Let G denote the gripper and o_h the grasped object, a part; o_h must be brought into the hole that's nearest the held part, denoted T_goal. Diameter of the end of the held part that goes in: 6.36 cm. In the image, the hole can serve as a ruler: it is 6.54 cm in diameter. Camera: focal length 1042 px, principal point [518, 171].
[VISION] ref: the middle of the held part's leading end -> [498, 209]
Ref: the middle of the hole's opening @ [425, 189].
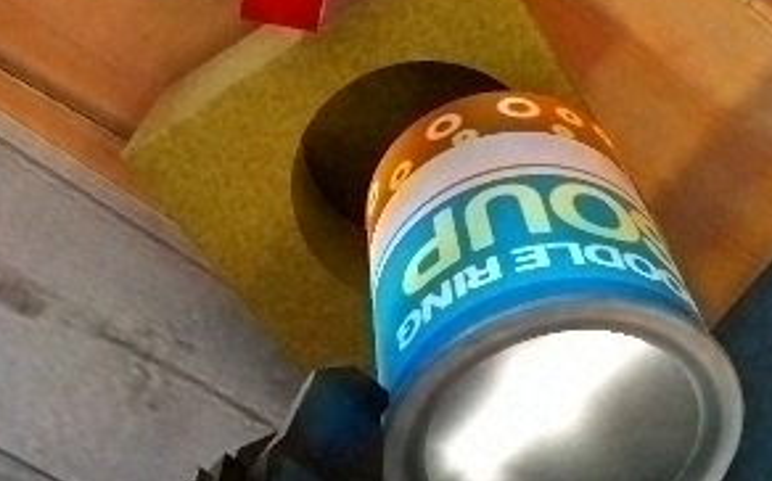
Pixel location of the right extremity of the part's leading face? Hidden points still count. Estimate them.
[625, 183]

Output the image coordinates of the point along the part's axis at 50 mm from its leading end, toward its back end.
[535, 339]

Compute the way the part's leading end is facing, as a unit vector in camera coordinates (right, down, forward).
[-0.16, -0.49, 0.85]

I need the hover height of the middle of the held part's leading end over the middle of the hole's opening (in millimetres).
7.9 mm

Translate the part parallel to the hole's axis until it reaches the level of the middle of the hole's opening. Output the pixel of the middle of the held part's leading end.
[495, 197]

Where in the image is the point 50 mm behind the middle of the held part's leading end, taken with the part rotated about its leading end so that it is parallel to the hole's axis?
[525, 308]

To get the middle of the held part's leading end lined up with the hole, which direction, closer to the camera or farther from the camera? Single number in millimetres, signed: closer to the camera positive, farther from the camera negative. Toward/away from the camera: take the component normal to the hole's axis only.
5.7

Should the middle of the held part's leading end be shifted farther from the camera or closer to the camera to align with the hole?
closer

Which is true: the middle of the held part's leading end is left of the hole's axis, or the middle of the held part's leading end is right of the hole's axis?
right

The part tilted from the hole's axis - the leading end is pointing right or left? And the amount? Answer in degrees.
left, 1 degree

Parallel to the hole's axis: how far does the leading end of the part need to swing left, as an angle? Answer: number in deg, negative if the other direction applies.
-1

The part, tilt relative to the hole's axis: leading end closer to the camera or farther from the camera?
closer
